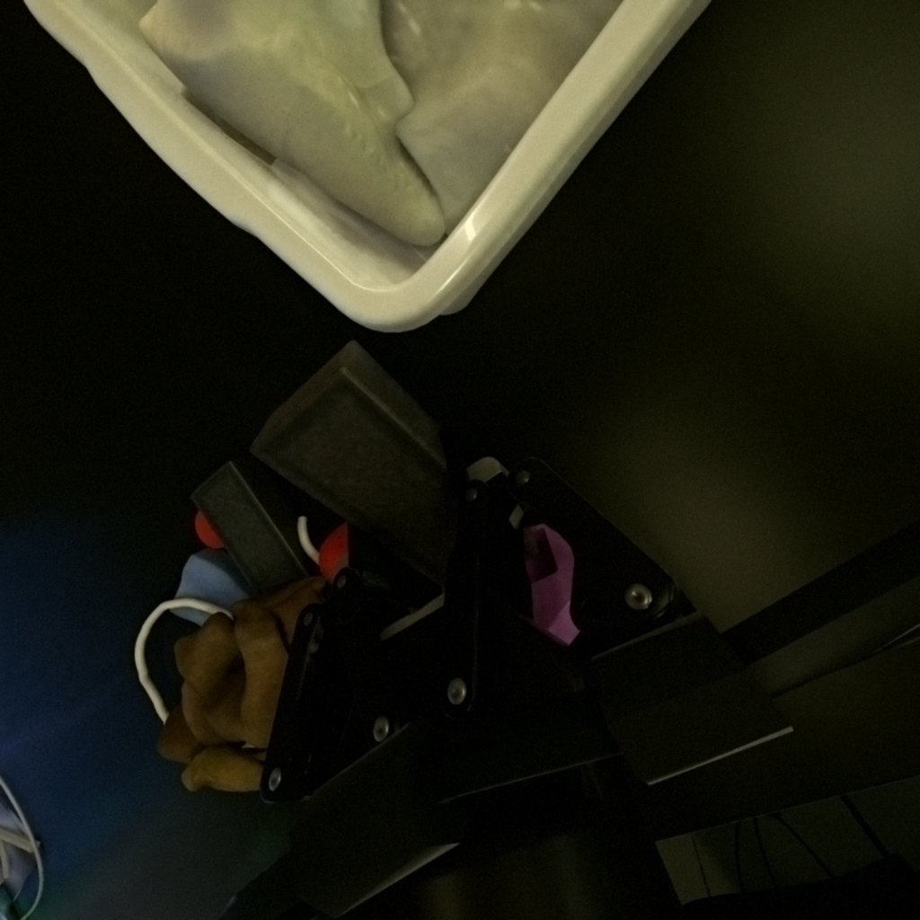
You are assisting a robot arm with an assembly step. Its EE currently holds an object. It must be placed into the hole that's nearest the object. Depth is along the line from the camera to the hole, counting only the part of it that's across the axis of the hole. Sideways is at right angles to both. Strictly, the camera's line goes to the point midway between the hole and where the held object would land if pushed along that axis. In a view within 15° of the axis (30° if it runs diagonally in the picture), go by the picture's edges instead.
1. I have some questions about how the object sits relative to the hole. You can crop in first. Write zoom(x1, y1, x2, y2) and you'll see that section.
zoom(300, 270, 720, 690)
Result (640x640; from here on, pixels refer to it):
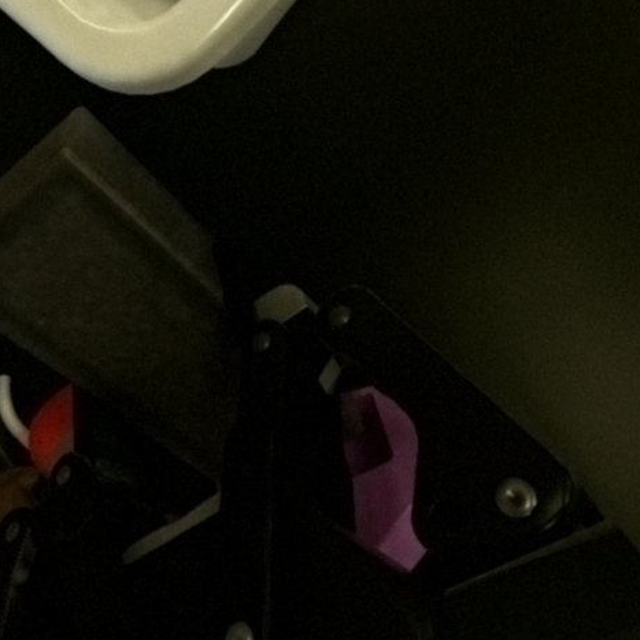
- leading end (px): (296, 436)
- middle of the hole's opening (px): (315, 455)
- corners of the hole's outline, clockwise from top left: (250, 452), (371, 391), (394, 458), (255, 524)
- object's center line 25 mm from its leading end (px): (252, 399)
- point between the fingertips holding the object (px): (167, 303)
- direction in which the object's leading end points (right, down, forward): [0.62, 0.61, 0.49]
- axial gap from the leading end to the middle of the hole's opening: 9.4 mm
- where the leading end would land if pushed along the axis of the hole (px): (310, 451)

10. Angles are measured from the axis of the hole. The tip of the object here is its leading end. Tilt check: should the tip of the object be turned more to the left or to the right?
left

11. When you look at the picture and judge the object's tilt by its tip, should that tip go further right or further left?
The tip should go further left.

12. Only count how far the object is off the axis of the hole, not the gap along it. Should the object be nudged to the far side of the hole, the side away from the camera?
No

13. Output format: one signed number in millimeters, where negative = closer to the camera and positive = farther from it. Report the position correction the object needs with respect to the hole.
-3.0

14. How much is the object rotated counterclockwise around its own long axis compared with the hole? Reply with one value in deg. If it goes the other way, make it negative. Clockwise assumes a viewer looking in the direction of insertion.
2

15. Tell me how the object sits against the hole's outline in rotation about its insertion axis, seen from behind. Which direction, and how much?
Counterclockwise, 2 degrees

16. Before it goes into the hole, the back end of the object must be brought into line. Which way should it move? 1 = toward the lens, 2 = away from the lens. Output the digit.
2

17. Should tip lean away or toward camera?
toward

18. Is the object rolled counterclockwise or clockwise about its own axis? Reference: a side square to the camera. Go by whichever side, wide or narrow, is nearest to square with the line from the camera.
clockwise

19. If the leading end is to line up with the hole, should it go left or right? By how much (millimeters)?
0.3 mm right

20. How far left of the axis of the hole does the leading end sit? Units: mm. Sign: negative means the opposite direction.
0.3
